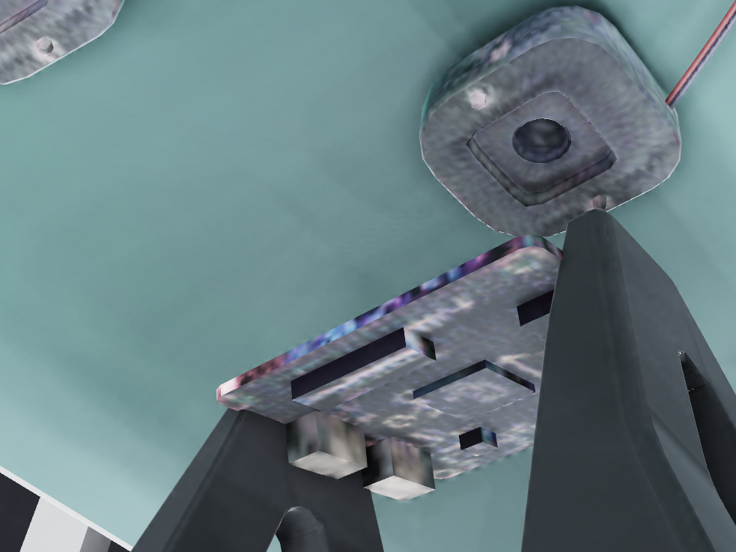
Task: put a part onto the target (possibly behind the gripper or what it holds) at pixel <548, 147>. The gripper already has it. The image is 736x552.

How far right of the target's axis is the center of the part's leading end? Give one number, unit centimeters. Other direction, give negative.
-0.7
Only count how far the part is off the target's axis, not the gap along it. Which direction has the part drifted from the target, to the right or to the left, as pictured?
It has drifted to the left.
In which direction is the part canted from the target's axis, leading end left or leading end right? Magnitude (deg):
10.6° left
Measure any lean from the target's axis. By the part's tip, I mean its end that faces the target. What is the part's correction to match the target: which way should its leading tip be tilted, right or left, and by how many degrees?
Right, 10.6 degrees
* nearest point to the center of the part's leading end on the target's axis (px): (549, 302)
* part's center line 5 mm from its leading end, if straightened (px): (473, 408)
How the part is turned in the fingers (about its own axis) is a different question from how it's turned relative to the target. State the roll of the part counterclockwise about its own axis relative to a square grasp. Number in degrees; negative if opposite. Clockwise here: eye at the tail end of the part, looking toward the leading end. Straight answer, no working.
0.9
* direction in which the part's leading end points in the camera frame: [-0.12, -0.86, 0.50]
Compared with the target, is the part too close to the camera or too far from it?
Too far
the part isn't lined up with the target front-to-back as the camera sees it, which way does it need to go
forward, toward the camera
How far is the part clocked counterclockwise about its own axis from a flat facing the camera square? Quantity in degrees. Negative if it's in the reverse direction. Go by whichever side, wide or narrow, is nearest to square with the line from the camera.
31.3
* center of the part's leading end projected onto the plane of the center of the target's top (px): (483, 215)
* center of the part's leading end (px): (475, 369)
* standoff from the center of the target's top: 2.3 cm
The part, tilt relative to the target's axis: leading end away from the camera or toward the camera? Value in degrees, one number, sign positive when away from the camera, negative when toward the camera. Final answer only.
-14.3
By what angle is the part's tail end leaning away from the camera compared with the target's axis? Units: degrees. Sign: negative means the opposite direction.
14.3
